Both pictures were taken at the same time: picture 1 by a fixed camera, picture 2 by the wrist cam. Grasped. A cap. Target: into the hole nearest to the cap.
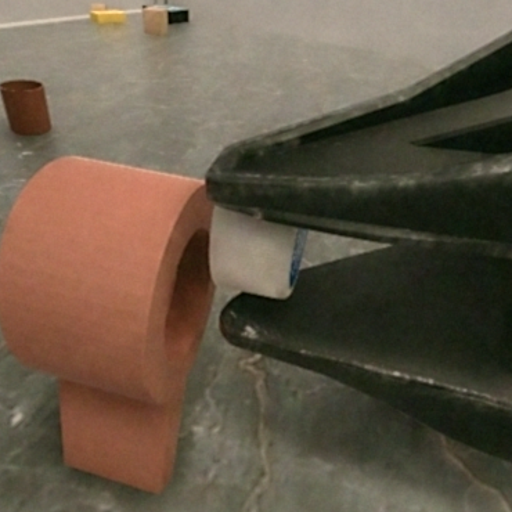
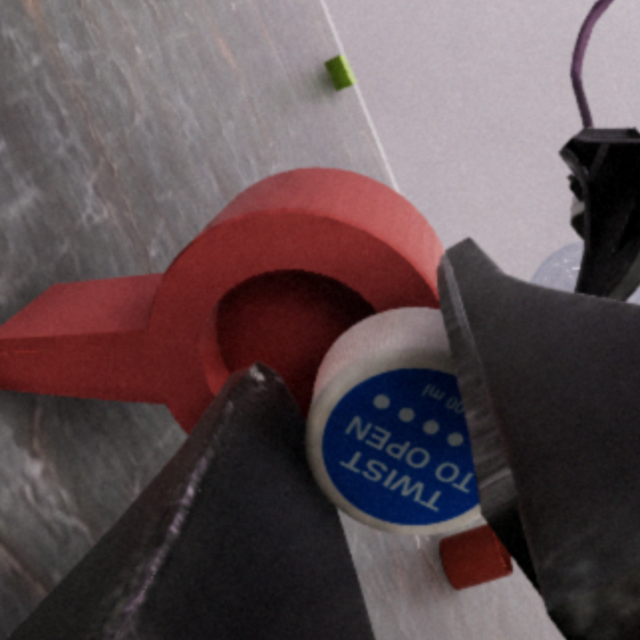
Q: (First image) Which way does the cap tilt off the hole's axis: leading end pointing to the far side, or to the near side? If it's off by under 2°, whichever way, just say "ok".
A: far side

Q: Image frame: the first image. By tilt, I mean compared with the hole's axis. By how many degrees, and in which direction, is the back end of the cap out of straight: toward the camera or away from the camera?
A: 3°, toward the camera

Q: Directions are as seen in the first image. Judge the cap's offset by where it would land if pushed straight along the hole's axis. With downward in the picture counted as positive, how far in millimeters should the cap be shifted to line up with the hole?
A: +19 mm

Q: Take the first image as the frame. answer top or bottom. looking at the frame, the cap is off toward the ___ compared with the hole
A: top

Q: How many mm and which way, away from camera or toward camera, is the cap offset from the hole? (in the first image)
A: 1 mm toward the camera.

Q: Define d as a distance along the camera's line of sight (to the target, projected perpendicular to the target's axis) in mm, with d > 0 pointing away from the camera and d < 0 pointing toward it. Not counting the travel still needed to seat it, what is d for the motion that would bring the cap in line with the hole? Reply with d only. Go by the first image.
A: 1
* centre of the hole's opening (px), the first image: (190,297)
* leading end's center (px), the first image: (233,217)
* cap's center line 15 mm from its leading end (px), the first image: (300,230)
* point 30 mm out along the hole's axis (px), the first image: (320,328)
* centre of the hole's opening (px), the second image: (296,362)
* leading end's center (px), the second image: (415,400)
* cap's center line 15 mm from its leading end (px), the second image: (414,449)
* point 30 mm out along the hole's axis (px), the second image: (258,465)
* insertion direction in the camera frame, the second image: [0.04, -0.21, 0.98]
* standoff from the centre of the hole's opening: 6 mm
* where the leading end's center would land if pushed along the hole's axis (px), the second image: (416,382)
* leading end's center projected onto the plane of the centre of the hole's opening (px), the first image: (207,212)
